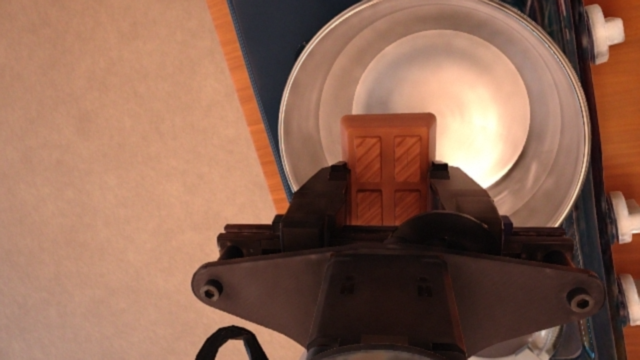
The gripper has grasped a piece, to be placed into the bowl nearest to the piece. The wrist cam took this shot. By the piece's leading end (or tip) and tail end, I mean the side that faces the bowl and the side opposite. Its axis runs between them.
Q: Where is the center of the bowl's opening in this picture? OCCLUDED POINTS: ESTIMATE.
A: [416, 150]
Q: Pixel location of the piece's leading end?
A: [388, 197]
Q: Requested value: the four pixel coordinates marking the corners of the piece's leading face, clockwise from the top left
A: [339, 114], [436, 111], [431, 270], [348, 268]
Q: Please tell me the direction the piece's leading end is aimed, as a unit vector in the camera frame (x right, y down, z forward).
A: [0.13, -0.40, 0.90]
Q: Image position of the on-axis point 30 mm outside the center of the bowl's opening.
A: [399, 177]
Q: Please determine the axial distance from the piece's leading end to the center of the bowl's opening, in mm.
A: 7.4 mm
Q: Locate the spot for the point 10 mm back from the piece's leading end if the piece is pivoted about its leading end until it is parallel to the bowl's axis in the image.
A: [382, 207]
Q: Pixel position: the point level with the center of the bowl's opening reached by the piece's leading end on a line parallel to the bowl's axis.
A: [392, 190]
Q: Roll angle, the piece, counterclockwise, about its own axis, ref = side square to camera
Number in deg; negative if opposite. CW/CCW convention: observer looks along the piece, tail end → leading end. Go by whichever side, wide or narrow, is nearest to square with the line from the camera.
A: 1
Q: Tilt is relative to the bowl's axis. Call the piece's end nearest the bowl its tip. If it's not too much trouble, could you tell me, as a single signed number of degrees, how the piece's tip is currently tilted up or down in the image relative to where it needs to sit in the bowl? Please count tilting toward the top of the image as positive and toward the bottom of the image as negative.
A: +2°
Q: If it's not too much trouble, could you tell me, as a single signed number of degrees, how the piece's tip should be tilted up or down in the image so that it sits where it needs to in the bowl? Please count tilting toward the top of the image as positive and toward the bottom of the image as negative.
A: -2°
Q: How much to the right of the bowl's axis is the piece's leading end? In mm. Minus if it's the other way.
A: -8.3
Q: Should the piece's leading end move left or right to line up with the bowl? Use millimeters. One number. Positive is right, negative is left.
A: 8.3
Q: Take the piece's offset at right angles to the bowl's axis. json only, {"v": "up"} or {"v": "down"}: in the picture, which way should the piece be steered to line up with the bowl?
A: {"v": "up"}
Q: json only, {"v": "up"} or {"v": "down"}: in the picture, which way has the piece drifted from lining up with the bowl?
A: {"v": "down"}
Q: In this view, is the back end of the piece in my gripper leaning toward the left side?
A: No
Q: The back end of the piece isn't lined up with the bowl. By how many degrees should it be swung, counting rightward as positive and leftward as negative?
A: -13°
